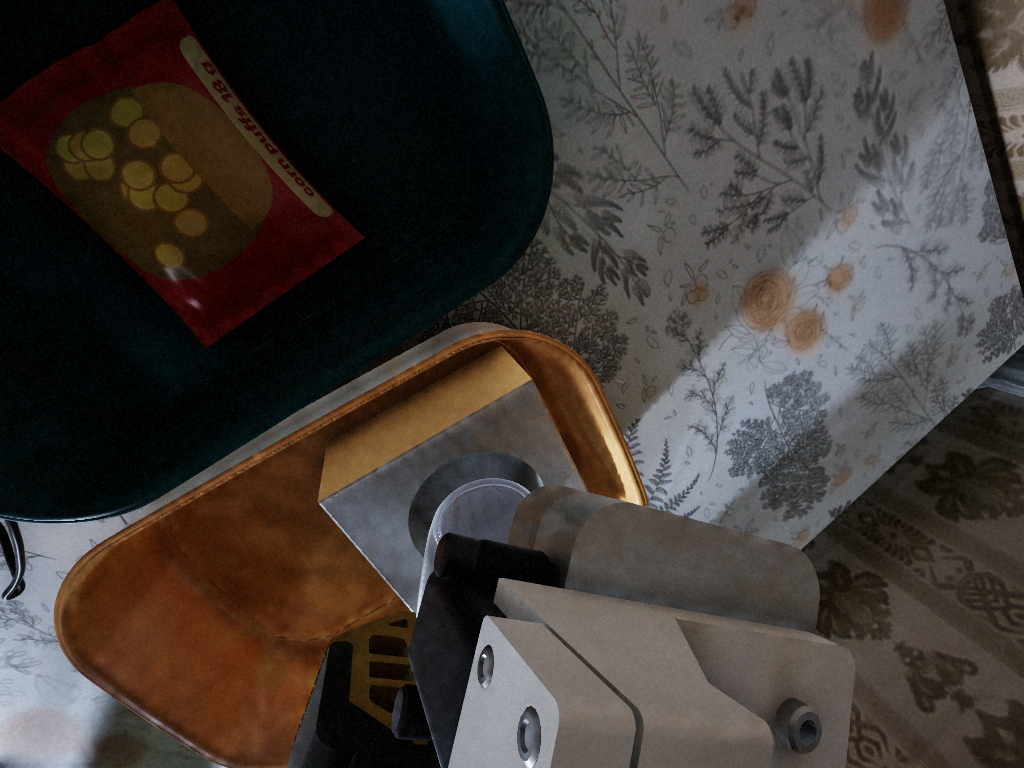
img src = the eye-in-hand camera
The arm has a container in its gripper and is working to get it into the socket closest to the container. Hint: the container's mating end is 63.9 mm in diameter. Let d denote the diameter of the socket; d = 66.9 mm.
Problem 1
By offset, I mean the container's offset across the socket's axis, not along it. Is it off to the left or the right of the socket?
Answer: right
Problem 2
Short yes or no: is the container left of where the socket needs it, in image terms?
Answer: No
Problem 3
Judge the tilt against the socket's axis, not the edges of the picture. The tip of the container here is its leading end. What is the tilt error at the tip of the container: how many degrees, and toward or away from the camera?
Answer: 3° toward the camera
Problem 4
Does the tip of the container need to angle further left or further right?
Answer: Further left
